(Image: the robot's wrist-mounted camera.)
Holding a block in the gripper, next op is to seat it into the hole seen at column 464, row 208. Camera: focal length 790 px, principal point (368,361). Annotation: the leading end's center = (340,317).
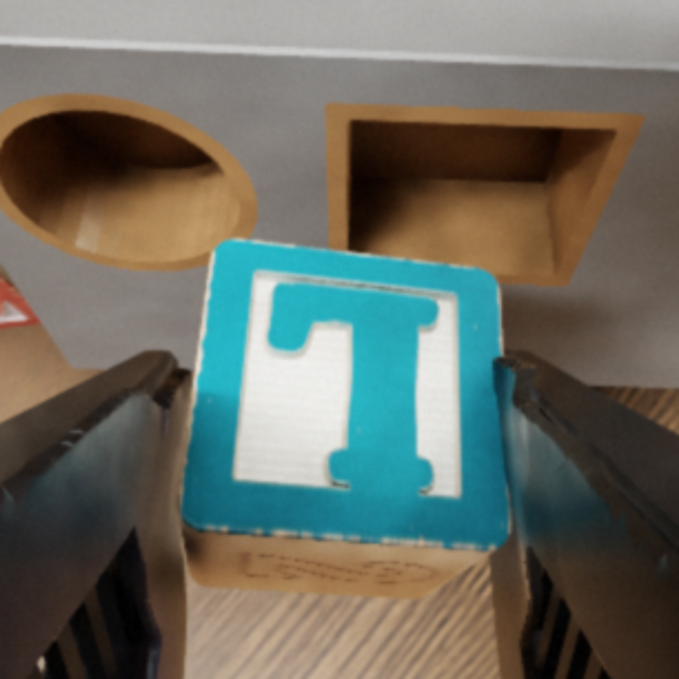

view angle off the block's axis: 61.5°
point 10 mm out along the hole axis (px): (467,270)
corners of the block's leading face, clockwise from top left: (216,233), (497,267), (430,378), (216,357)
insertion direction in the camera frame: [0.02, -0.89, 0.46]
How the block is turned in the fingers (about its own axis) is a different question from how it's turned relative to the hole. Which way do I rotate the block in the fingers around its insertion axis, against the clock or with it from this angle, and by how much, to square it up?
Against the clock, 8.7°
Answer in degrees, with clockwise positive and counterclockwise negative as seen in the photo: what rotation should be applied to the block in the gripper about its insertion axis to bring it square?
-8.7°
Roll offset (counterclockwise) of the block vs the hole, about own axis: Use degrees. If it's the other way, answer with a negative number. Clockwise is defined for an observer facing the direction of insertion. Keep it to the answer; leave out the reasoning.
-8.4
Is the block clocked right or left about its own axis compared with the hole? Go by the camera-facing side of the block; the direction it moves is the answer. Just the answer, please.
right
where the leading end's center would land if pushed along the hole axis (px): (346,193)
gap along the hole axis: 19.1 mm
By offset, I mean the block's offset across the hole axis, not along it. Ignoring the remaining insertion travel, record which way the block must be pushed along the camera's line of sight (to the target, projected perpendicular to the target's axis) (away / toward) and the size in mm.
Away, 3.4 mm
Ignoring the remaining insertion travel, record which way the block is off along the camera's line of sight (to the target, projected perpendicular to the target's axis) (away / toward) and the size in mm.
Toward, 3.4 mm
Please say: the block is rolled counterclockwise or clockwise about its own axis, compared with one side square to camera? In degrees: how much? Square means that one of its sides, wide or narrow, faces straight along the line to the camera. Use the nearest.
6.8° clockwise
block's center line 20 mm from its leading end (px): (332,476)
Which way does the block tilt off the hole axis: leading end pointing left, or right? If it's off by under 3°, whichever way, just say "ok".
ok
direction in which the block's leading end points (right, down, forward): [0.03, -0.90, 0.43]
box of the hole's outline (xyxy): [346, 119, 618, 276]
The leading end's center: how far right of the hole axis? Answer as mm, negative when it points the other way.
-15.8
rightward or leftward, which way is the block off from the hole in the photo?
leftward
